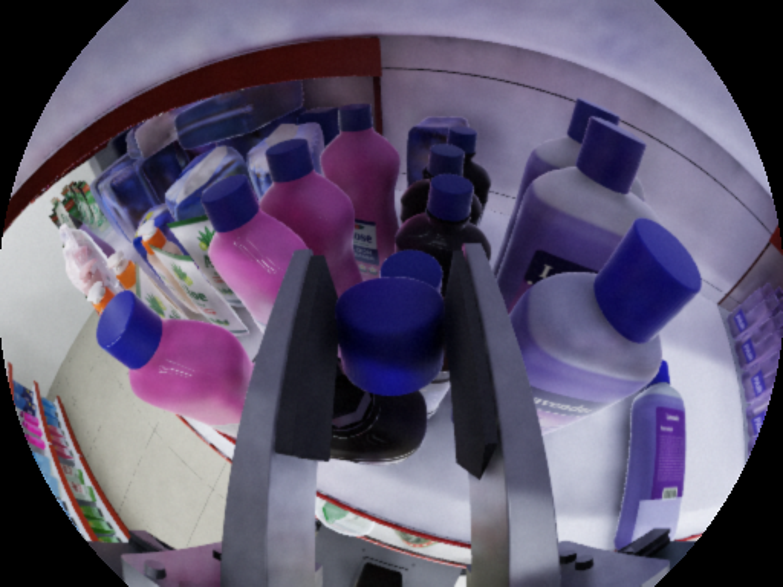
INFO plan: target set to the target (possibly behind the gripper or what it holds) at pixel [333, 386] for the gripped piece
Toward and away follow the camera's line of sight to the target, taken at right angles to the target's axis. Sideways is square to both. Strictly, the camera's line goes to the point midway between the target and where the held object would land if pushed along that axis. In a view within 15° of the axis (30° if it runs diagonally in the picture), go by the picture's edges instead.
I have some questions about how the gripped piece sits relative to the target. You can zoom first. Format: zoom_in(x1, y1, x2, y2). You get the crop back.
zoom_in(270, 210, 580, 520)
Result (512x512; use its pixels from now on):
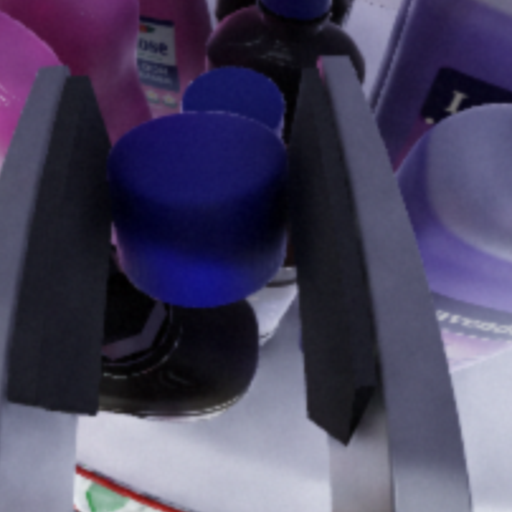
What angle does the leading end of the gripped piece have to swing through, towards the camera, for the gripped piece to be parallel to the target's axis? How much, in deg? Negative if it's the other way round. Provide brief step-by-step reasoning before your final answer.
Leading end at [201, 244]
10 mm back along its center line: [199, 197]
If it were straight, that would be at [200, 217]
The difference has a component of 21.1 px away from the camera
At about 5.75 px/mm, that's 21.1 / 5.75 = 3.7 mm
Its back end leans asin(3.7 / 10) = 22° that way, so its leading end points towards the camera
=> -22
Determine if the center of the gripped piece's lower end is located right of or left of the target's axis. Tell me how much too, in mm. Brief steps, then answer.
Leading end at [201, 244], target at [103, 292]
Gap along the axis ≈ 16.9 mm
Pushed straight on, it lands at [203, 277]
Its miss has a component of 99.4 px right
Scale that way ≈ 4.9 px/mm
Offset = 99.4 / 4.9 = 20.3 mm
=> Right, 20.3 mm
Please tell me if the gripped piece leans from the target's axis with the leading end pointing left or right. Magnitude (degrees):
Left, 7 deg
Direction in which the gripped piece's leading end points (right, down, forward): [0.04, 0.87, 0.49]
